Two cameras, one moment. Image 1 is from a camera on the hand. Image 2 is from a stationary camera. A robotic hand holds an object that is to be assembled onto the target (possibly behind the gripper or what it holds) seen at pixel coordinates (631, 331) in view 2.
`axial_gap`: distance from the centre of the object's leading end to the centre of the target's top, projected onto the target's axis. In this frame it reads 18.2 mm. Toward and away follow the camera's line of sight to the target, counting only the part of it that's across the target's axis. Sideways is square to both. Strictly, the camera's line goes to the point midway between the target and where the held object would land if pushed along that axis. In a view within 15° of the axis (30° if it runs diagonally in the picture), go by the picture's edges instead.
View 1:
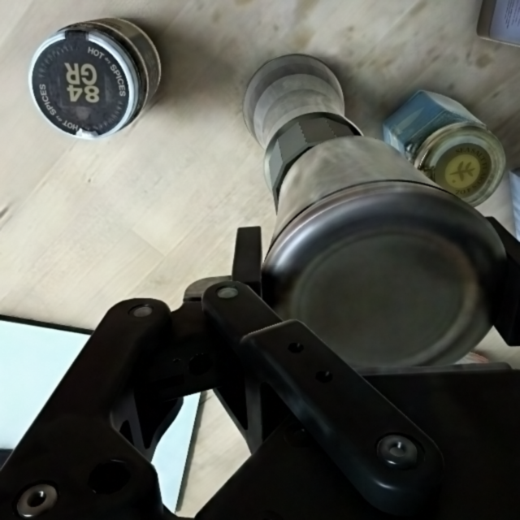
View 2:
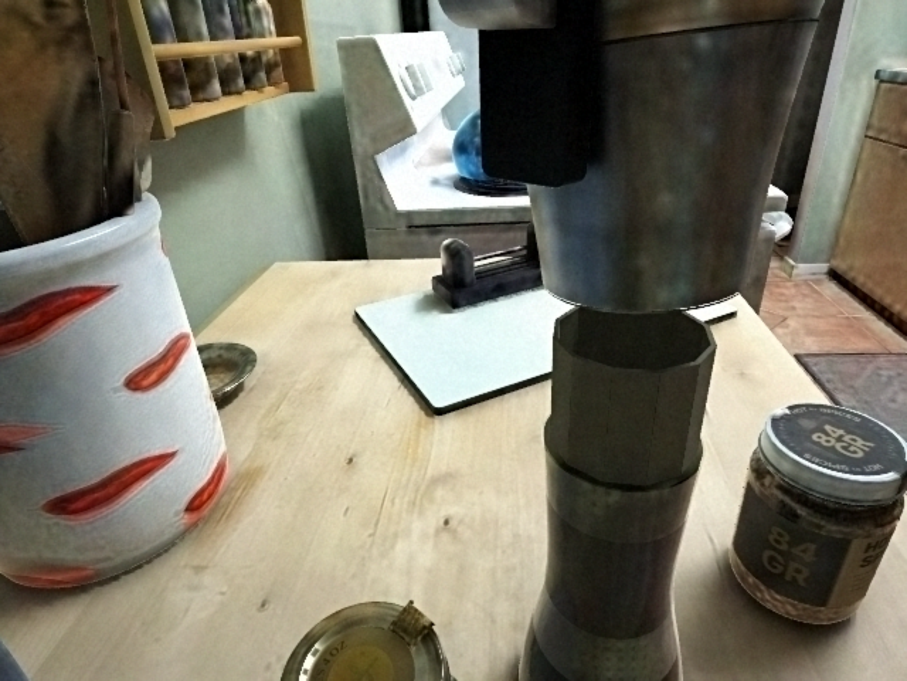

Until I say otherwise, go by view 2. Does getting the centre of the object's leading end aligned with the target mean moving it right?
No
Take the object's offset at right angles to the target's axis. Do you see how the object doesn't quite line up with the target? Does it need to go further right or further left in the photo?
It needs to go further left.
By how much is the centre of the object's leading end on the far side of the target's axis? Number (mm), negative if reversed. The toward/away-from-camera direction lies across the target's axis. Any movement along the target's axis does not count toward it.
-5.6
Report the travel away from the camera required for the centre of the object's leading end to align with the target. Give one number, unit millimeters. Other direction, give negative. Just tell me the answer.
5.6
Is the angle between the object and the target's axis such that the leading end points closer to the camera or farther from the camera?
Closer
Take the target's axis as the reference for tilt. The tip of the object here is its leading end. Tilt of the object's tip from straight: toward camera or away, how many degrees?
Toward, 4°
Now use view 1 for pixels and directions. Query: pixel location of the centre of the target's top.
[327, 193]
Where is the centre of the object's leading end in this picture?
[347, 200]
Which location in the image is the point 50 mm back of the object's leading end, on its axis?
[374, 281]
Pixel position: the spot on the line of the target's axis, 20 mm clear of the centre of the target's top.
[335, 213]
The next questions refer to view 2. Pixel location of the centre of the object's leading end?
[640, 277]
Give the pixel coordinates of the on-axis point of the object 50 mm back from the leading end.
[646, 54]
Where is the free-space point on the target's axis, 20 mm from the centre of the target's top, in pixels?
[638, 262]
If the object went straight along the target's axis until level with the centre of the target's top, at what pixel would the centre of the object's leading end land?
[634, 341]
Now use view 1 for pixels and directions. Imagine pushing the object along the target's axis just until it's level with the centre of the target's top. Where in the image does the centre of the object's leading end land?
[339, 183]
